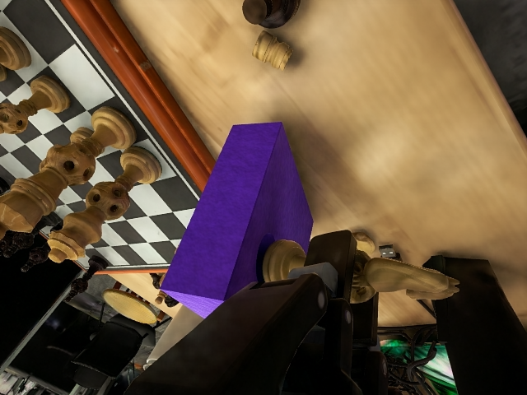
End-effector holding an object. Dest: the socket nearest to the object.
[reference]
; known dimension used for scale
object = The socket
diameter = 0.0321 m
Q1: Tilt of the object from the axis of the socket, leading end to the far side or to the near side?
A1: Far side

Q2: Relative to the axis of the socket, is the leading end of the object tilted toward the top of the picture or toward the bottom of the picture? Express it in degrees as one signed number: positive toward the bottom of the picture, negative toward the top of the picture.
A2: 1

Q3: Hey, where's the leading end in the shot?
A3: x=280, y=266

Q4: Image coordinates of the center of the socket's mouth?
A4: x=267, y=260

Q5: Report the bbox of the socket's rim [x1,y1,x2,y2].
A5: [256, 232, 276, 287]

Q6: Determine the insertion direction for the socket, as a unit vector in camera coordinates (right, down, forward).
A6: [-0.92, -0.03, 0.38]

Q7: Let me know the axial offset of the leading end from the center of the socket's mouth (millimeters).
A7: 9 mm

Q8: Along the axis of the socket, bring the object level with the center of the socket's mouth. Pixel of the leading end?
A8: x=266, y=264

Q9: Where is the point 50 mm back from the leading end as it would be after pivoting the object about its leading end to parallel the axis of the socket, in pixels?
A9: x=372, y=278
